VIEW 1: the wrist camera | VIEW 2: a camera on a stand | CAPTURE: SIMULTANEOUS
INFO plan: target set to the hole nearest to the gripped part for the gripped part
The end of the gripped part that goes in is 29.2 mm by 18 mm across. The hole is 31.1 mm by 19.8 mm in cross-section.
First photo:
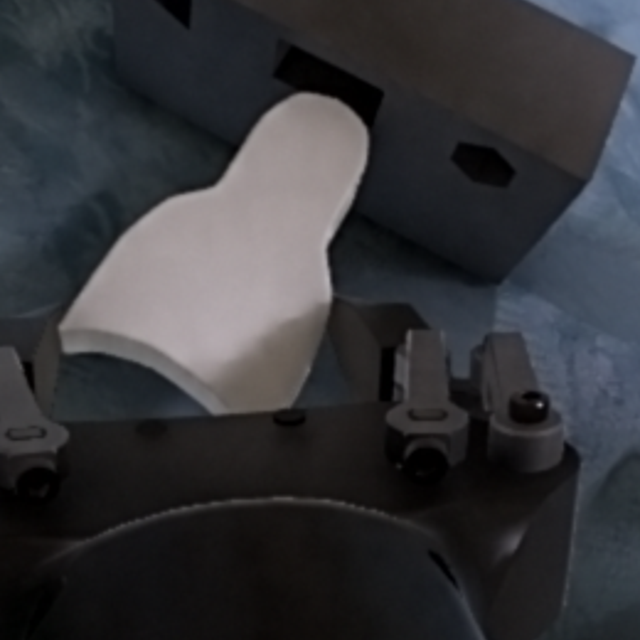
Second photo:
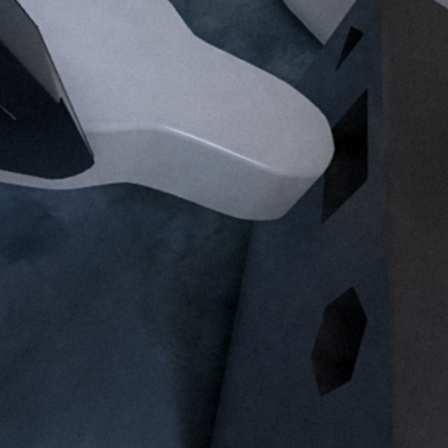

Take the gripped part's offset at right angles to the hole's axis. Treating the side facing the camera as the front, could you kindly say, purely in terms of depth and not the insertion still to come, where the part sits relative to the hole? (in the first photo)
Behind it

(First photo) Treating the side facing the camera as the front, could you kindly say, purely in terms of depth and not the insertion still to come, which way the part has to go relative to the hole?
Toward the front

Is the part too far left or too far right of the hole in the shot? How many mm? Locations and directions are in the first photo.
Right, 6 mm

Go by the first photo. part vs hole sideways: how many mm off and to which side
6 mm, right
